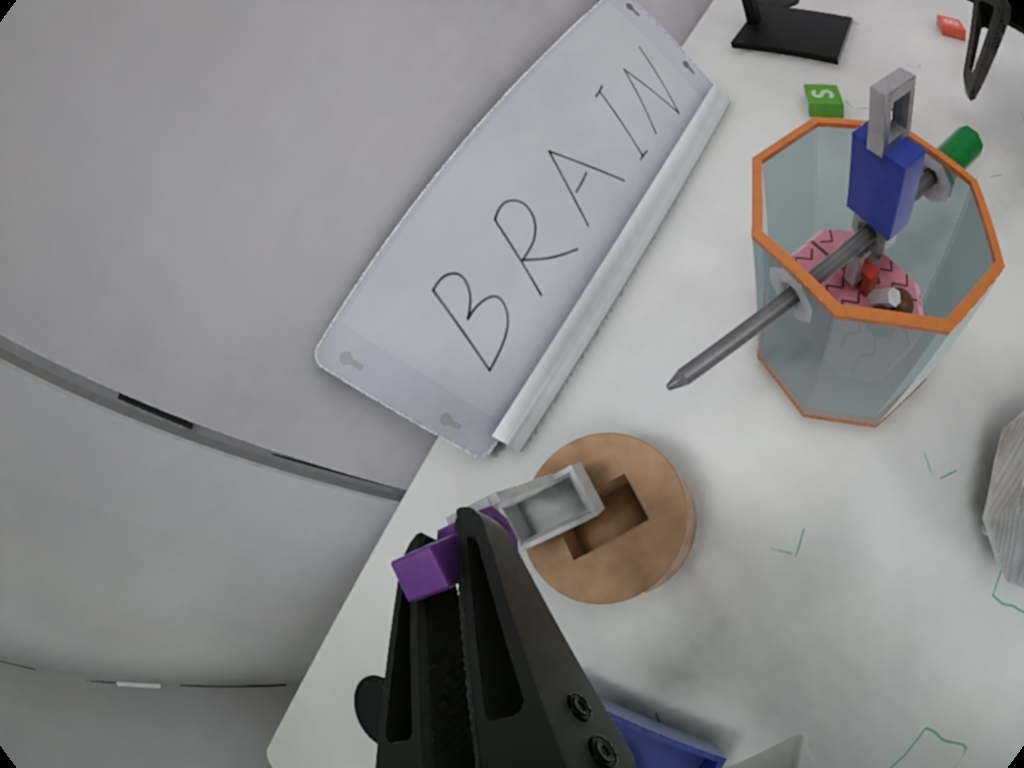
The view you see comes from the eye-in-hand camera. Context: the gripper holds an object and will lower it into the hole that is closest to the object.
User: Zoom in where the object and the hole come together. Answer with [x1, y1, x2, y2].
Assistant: [240, 280, 710, 750]
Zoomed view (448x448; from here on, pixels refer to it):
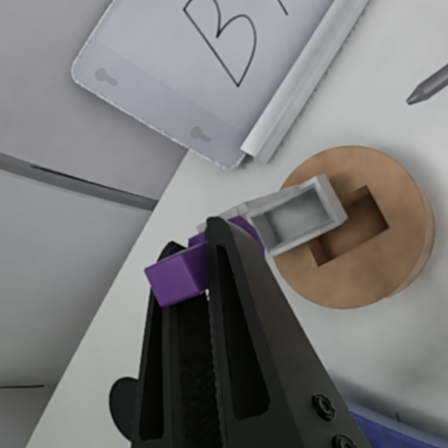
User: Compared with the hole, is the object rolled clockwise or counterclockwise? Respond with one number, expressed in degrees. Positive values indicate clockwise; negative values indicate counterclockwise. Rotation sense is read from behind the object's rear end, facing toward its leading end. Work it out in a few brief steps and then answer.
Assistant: Across its leading end, its midline runs from (290, 192) to (312, 235)
Matched to the hole, that would run from (288, 192) to (313, 234)
So it's rolled about 3° clockwise
Answer: +3
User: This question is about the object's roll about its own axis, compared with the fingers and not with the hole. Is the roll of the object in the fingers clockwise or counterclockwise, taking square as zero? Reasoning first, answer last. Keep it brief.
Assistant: Across its leading end, its midline runs from (290, 192) to (312, 235)
Square in the fingers, that would run from (288, 193) to (314, 234)
So it's rolled about 5° clockwise
Answer: Clockwise
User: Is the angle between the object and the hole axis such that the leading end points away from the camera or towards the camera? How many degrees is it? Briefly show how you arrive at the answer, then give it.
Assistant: Leading end at (301, 213)
50 mm back along its center line: (260, 236)
If it were straight, that would be at (244, 196)
The difference has a component of 22.8 px towards the camera
At about 2.38 px/mm, that's 22.8 / 2.38 = 9.6 mm
Its rear end leans asin(9.6 / 50) = 11° that way, so its leading end points away from the camera
Answer: Away, 11°
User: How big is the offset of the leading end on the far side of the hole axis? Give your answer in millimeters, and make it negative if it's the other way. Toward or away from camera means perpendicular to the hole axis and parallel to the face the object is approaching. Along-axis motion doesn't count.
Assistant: +17.8
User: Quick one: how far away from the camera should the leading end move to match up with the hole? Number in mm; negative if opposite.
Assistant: -17.8
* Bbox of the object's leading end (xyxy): [257, 173, 348, 251]
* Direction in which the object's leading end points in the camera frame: [0.39, 0.10, 0.92]
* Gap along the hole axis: 9.6 mm
